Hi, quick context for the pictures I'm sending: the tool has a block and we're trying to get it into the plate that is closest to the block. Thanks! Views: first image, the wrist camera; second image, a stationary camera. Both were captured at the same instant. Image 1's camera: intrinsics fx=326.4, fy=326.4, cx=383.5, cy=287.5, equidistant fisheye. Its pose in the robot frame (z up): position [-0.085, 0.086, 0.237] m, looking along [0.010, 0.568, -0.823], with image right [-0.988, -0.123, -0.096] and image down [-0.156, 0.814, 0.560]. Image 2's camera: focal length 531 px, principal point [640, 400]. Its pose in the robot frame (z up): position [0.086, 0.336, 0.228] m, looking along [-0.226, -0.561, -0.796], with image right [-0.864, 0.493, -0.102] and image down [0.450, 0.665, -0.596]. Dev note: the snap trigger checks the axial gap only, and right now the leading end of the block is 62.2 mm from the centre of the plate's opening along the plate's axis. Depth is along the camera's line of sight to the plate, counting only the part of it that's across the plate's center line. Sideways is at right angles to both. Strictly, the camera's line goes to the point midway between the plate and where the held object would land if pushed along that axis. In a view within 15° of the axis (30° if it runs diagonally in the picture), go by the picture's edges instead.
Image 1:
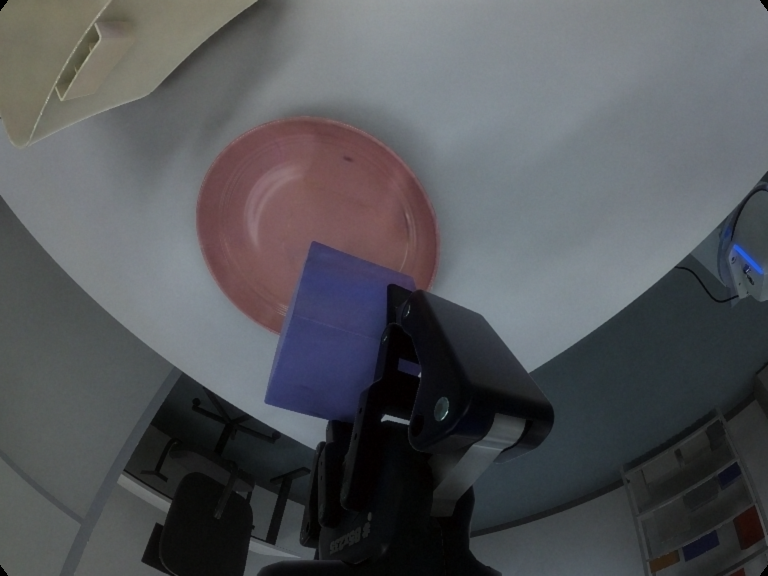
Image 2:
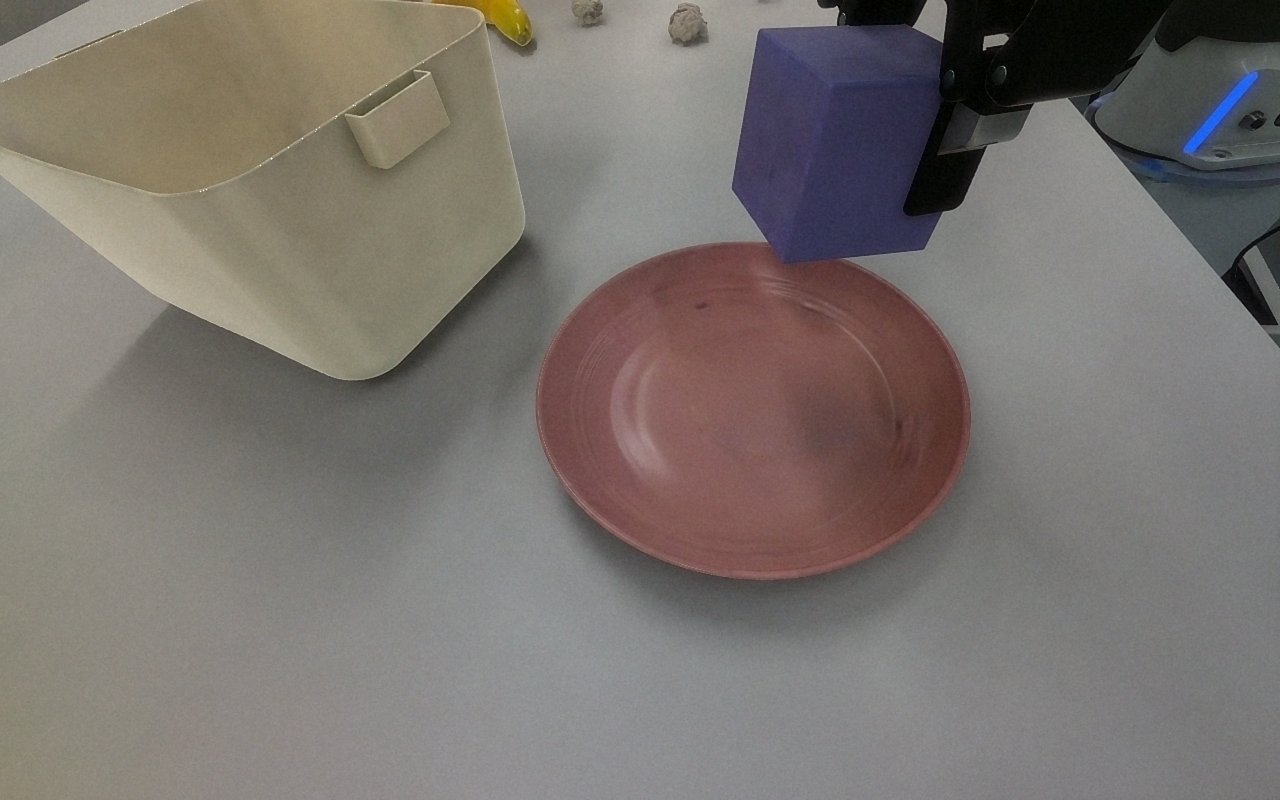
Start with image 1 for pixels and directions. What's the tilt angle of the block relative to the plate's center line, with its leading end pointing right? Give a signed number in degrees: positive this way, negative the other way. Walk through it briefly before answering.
Leading end at [344, 301]
50 mm back along its center line: [340, 366]
If it were straight, that would be at [323, 366]
The difference has a component of 14.8 px right
At about 2.17 px/mm, that's 14.8 / 2.17 = 6.8 mm
Its back end leans asin(6.8 / 50) = 8° that way, so its leading end points left
Final answer: -8

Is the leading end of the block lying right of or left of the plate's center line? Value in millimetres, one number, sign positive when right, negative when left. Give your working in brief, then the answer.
Leading end at [344, 301], plate at [306, 251]
Gap along the axis ≈ 62.2 mm
Pushed straight in, it lands at [361, 250]
Its miss has a component of 49.4 px right
Scale that way ≈ 1.34 px/mm
Offset = 49.4 / 1.34 = 36.9 mm
Final answer: 36.9

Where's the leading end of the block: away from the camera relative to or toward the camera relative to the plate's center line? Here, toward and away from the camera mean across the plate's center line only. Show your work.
Image 1: leading end at [344, 301], plate at [306, 251]
Image 2: leading end at [821, 218], plate at [740, 370]
Let g be the gap along the axis, d the offset away from image 1's camera, and s the offset to the right in image 1
s ≈ 36.8 mm
In image 1 it looks 12.5 mm out along the axis: 0.55 g + 0.83 d - 0.11 s = 12.5
In image 2 it looks 64.7 mm out along the axis: 0.64 g - 0.73 d + 0.25 s = 64.7
Solving: g = 62.3 mm, d = -21.4 mm
Final answer: Toward

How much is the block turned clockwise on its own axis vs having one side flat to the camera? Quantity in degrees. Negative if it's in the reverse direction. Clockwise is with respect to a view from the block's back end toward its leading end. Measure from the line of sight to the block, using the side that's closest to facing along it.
18

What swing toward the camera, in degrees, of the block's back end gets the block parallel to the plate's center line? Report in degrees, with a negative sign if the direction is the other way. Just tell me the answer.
-4
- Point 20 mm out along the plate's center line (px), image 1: [297, 264]
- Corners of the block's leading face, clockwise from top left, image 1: [312, 239], [414, 276], [370, 350], [282, 323]
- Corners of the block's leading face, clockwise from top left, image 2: [730, 189], [852, 179], [925, 251], [782, 266]
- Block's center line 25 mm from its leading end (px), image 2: [839, 156]
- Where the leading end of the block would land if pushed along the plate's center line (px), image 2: [800, 324]
